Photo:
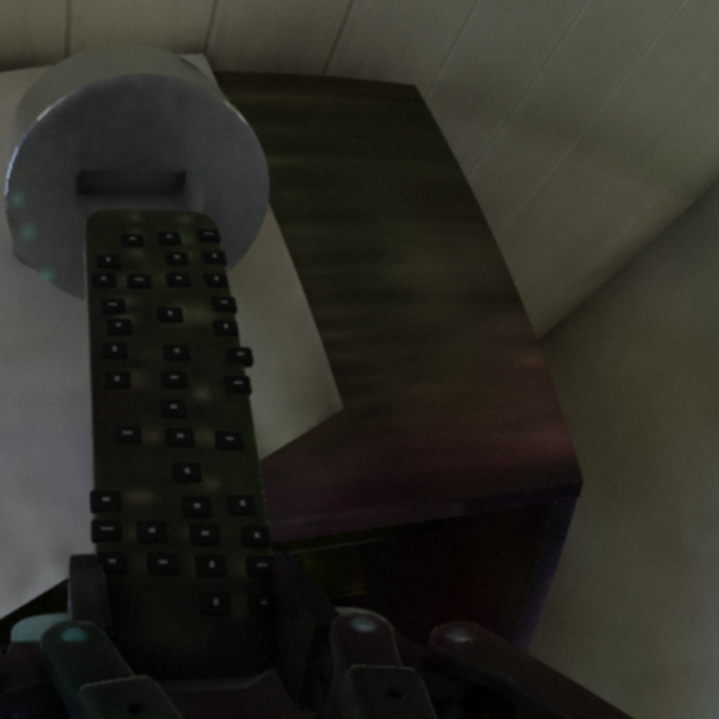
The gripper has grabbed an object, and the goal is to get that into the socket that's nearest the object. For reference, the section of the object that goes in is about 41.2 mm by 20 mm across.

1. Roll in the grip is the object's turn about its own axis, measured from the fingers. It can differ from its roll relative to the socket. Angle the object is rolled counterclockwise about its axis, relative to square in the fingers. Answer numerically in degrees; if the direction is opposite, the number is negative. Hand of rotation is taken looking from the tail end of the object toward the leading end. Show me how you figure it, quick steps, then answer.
Across its leading end, its midline runs from (93, 227) to (201, 230)
Square in the fingers, that would run from (93, 226) to (201, 231)
So it's rolled about 1° counterclockwise
Final answer: 1

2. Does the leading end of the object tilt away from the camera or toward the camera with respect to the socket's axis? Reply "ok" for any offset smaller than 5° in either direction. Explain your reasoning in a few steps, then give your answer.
Leading end at (148, 228)
50 mm back along its center line: (161, 350)
If it were straight, that would be at (175, 314)
The difference has a component of 34.4 px away from the camera
At about 2.94 px/mm, that's 34.4 / 2.94 = 11.7 mm
Its tail end leans asin(11.7 / 50) = 14° that way, so its leading end points toward the camera
Final answer: Toward

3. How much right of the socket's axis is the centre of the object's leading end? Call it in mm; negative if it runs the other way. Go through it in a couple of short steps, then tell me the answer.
Leading end at (148, 228), socket at (140, 200)
Gap along the axis ≈ 21.6 mm
Pushed straight in, it lands at (138, 200)
Its miss has a component of 1.4 px left
Scale that way ≈ 2.91 px/mm
Offset = 1.4 / 2.91 = 0.5 mm
Final answer: -0.5

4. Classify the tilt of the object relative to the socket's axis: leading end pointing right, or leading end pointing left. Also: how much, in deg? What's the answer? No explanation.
Right, 8°

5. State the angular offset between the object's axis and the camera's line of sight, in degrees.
43°

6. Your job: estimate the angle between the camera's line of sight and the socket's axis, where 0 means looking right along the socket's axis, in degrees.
26°

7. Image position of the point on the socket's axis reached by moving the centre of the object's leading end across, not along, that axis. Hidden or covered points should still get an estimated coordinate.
(149, 228)

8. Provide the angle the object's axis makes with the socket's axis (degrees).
16°
